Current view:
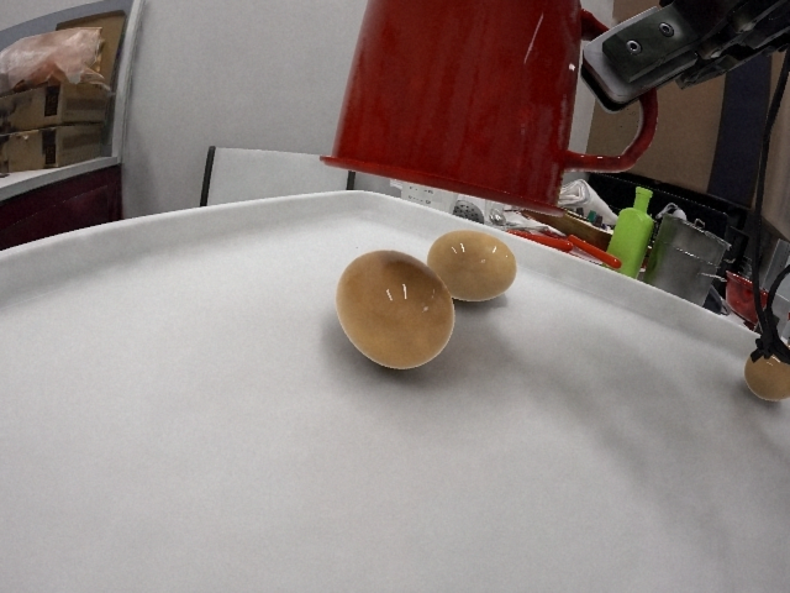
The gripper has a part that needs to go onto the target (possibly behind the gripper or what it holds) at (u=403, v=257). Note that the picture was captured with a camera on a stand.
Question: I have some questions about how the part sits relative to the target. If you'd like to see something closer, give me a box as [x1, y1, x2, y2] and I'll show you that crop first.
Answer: [220, 0, 590, 370]
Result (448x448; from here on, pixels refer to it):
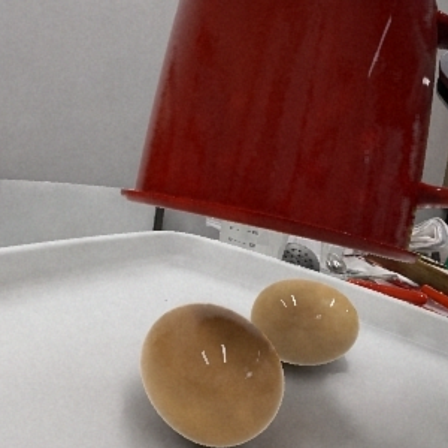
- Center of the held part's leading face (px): (271, 227)
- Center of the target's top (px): (222, 312)
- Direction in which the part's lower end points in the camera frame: [-0.18, 0.92, 0.35]
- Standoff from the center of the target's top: 29.9 mm
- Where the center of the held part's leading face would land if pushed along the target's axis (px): (252, 317)
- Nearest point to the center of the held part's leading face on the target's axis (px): (240, 221)
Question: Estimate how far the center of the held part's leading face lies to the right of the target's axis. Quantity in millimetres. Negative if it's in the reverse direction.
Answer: 9.8
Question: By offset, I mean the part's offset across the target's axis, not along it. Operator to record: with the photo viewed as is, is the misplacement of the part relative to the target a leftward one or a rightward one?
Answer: Rightward
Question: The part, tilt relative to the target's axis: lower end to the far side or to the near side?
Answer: Near side
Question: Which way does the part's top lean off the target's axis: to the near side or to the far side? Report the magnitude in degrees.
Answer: Far side, 3.2°
